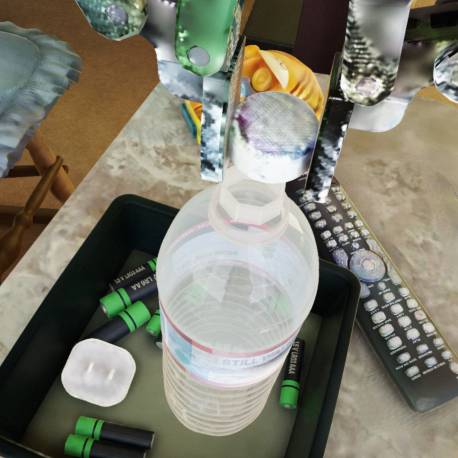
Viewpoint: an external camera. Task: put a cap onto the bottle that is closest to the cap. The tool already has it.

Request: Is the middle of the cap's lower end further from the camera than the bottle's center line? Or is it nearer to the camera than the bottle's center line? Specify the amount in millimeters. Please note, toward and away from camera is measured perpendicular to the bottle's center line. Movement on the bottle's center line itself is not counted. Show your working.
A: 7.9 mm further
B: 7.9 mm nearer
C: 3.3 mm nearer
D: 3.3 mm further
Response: Lower end at [271, 146], bottle at [254, 184]
Gap along the axis ≈ 14.7 mm
Pushed straight on, it lands at [264, 178]
Its miss has a component of 7.6 px further from the camera
Scale that way ≈ 2.3 px/mm
Offset = 7.6 / 2.3 = 3.3 mm
So: D
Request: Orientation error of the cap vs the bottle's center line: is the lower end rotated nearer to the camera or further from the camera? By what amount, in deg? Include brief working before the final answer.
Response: If it were straight, the cap would be seen about 46° from end-on
It's seen about 37° from end-on
Its back end leans 46 - 37 = 9° nearer to the camera, so its lower end points further from the camera
So: 9° further
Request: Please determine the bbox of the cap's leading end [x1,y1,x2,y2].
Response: [227, 111, 315, 183]
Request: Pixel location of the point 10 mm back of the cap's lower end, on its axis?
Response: [274, 125]
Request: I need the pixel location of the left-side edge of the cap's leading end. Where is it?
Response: [227, 138]
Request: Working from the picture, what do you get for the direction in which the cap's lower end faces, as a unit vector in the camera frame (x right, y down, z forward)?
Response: [-0.03, 0.47, 0.88]
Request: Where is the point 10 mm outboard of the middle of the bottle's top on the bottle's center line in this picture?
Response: [258, 162]
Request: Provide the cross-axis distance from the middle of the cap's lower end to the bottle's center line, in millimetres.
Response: 4.4
